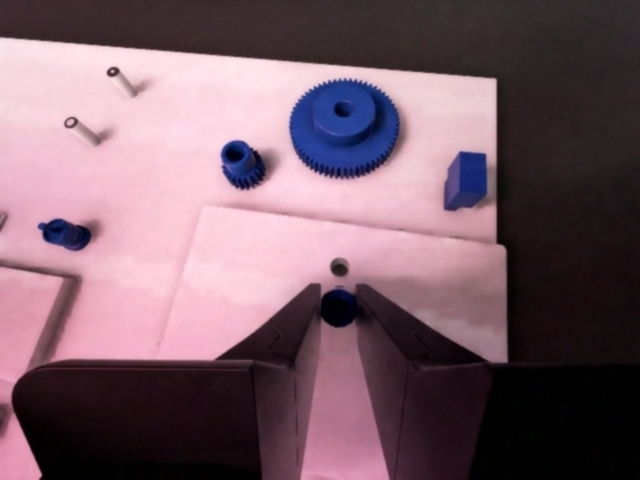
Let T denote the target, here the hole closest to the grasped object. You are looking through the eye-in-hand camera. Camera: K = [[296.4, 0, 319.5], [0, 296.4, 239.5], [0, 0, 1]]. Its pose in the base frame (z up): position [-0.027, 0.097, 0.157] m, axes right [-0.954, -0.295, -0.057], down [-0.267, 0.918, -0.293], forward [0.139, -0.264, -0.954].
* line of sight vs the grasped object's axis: 8°
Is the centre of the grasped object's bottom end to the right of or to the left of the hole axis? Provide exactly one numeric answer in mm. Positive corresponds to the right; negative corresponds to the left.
-0.6
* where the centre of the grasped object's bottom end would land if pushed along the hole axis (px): (339, 297)
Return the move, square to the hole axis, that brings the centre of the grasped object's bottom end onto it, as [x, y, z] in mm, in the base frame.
[3.7, -13.8, 0.0]
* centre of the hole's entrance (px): (340, 266)
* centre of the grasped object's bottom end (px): (339, 295)
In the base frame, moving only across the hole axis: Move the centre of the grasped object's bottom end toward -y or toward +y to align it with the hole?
-y
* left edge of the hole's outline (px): (330, 266)
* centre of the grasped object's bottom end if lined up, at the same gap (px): (340, 262)
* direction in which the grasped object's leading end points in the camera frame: [0.07, 0.04, 1.00]
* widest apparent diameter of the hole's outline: 19 px
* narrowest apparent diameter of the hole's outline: 19 px
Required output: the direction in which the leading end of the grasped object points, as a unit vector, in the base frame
[0.06, -0.25, -0.97]
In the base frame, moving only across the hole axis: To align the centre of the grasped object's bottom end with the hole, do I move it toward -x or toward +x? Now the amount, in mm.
3.7 mm +x
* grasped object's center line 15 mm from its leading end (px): (339, 300)
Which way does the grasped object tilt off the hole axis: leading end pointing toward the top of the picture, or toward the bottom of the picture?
up
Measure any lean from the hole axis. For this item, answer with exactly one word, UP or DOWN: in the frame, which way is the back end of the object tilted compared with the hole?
DOWN
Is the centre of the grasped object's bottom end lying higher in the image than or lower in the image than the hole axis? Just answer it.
lower
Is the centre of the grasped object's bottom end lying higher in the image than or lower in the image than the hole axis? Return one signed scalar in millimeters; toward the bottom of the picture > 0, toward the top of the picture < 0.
14.2
